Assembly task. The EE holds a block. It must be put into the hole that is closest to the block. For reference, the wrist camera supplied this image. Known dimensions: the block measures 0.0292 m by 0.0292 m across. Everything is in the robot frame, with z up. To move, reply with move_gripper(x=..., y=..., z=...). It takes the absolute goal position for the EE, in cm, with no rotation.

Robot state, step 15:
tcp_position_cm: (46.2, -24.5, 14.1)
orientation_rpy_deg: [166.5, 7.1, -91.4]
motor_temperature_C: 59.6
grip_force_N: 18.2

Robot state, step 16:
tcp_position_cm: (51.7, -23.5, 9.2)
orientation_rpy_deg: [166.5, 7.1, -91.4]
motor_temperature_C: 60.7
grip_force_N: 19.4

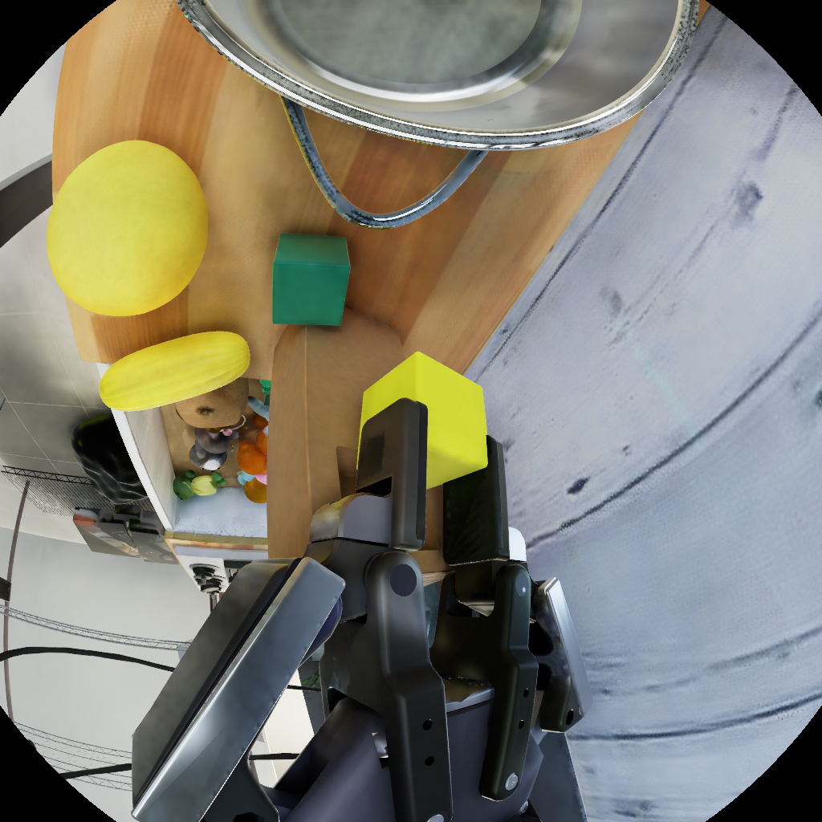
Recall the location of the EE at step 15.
(46.2, -24.5, 14.1)
